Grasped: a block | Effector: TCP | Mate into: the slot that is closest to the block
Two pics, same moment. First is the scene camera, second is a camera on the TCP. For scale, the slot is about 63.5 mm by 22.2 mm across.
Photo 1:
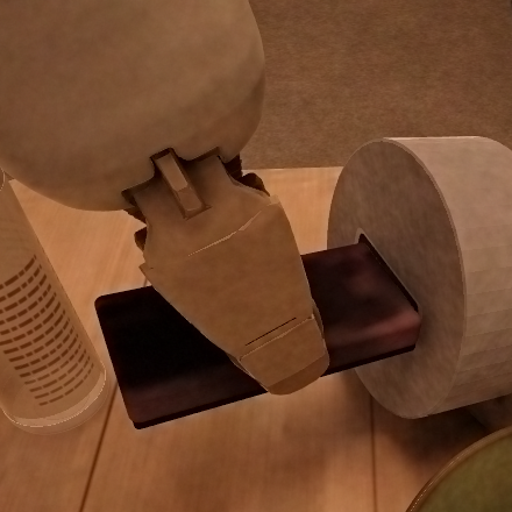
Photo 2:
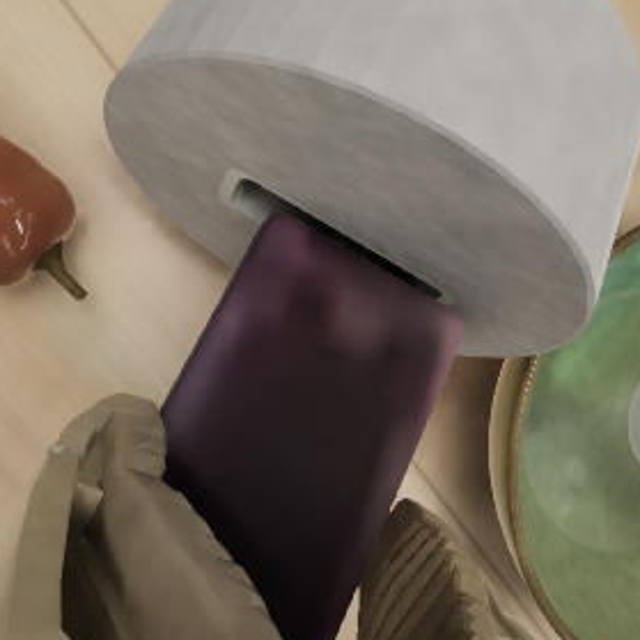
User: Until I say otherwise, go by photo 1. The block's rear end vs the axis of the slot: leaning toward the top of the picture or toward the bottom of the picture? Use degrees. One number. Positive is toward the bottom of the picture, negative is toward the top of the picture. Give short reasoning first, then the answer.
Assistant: Leading end at (391, 293)
50 mm back along its center line: (294, 317)
If it were straight, that would be at (295, 308)
The difference has a component of 8.9 px toward the bottom of the picture
At about 2.22 px/mm, that's 8.9 / 2.22 = 4.0 mm
Its rear end leans asin(4.0 / 50) = 5° that way, so its leading end points toward the top of the picture
=> 5

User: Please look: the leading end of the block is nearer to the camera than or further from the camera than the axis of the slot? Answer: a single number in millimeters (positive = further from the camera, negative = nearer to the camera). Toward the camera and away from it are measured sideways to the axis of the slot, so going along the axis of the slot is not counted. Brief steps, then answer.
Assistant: Photo 1: leading end at (391, 293), slot at (384, 284)
Photo 2: leading end at (367, 269), slot at (335, 248)
Let g be the gap along the axis, d the offset away from photo 1's camera, and s the offset downward in photo 1
s ≈ 4.9 mm
In photo 1 it looks -2.9 mm out along the axis: 0.88 g + 0.48 d = -2.9
In photo 2 it looks 10.5 mm across the axis (right is positive): -0.87 d + 0.5 s = 10.5
Solving: g = 1.8 mm, d = -9.3 mm
=> -9.3

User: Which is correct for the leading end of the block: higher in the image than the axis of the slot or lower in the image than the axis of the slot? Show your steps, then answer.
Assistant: Leading end at (391, 293), slot at (384, 284)
Gap along the axis ≈ 1.7 mm
Pushed straight in, it lands at (394, 293)
Its miss has a component of 10.0 px toward the bottom of the picture
Scale that way ≈ 2.04 px/mm
Offset = 10.0 / 2.04 = 4.9 mm
=> lower
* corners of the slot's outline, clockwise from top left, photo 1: (360, 230), (419, 307), (408, 342), (353, 265)
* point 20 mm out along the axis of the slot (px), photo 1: (348, 289)
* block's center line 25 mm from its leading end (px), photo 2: (328, 349)
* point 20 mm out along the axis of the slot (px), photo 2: (306, 310)
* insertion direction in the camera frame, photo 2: [0.39, -0.86, 0.34]
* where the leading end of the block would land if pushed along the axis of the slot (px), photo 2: (369, 264)
